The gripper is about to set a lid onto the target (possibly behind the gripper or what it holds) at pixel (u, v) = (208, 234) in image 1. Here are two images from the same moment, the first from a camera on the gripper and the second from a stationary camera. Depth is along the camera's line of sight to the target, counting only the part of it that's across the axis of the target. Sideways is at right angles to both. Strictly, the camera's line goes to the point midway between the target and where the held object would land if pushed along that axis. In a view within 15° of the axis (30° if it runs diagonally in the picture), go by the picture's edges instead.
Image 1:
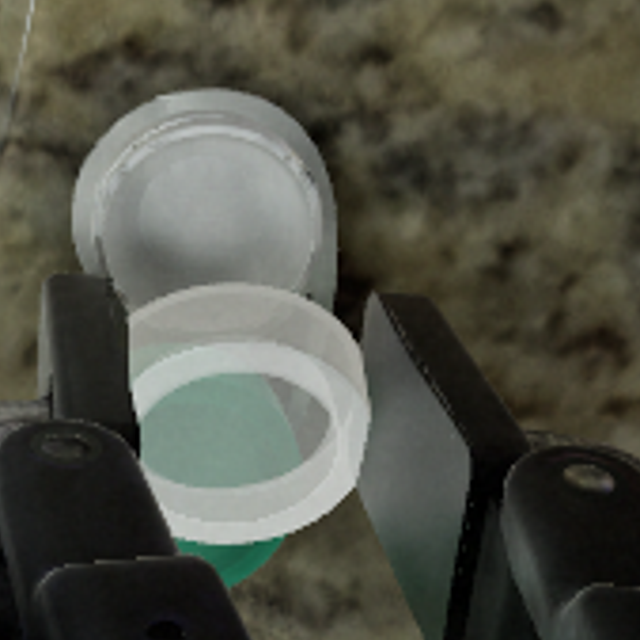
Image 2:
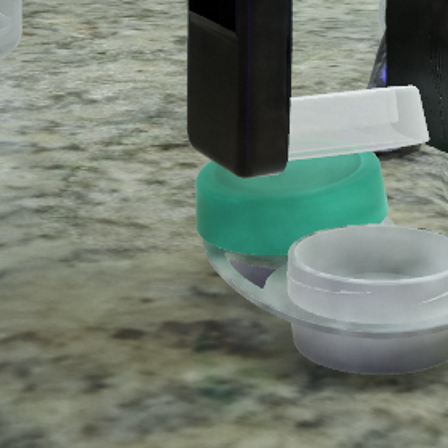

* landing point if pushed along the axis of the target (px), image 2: (325, 226)
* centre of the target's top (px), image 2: (379, 251)
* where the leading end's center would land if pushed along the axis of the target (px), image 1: (208, 346)
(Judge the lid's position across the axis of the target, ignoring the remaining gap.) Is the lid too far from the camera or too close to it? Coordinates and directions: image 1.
Too far from the camera, by 13.7 mm.
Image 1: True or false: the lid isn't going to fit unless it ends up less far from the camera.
True
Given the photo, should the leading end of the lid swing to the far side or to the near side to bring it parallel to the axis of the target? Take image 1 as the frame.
far side
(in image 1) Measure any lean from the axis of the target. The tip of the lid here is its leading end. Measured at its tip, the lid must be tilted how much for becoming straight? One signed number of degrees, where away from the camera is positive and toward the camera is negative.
+13°
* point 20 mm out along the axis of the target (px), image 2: (381, 119)
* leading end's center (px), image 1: (223, 393)
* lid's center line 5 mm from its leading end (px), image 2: (322, 120)
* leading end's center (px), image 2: (326, 152)
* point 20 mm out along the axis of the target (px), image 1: (236, 306)
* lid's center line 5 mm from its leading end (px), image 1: (229, 424)
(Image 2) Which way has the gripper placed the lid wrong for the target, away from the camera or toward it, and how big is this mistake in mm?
Away from the camera, 11.8 mm.
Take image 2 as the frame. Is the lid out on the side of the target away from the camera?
Yes
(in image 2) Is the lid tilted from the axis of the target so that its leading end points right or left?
right
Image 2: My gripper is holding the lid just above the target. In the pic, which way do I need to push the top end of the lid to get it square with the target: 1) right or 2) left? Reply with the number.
1
